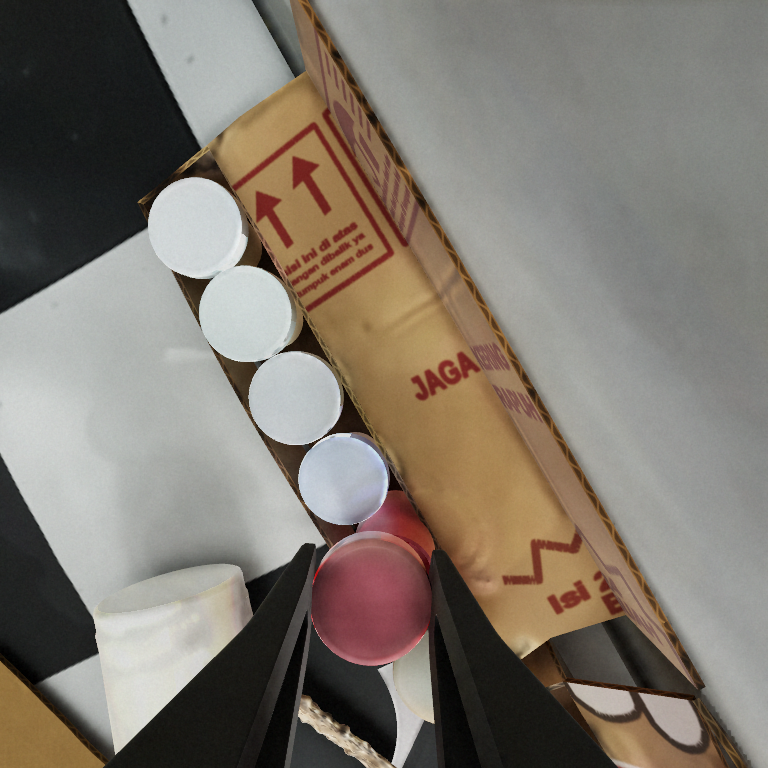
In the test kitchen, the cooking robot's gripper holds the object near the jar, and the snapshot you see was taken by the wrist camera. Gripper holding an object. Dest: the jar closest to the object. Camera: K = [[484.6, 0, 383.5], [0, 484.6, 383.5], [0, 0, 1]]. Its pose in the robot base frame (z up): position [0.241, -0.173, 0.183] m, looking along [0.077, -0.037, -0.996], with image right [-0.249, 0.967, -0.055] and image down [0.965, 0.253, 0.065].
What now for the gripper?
Swing the object's tail end 3° left and 9° farther from the camera, pivoting on its leading end. Move the object 5 mm right. Then push it straight on.

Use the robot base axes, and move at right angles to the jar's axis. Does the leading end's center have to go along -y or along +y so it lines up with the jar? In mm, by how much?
+y, 5 mm

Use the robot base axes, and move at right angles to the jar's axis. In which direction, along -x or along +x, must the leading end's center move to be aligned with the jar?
-x

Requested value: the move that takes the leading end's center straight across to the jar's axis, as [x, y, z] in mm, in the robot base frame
[-1.1, 4.6, 0.0]

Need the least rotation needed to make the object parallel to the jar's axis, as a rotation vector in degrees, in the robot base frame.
[2, 10, 0]
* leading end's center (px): (371, 589)
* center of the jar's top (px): (390, 578)
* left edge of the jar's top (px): (345, 572)
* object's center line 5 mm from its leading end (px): (371, 596)
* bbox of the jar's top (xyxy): [346, 534, 436, 622]
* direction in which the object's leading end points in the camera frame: [-0.02, 0.09, 1.00]
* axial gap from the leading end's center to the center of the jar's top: 7 mm
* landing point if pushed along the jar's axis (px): (373, 578)
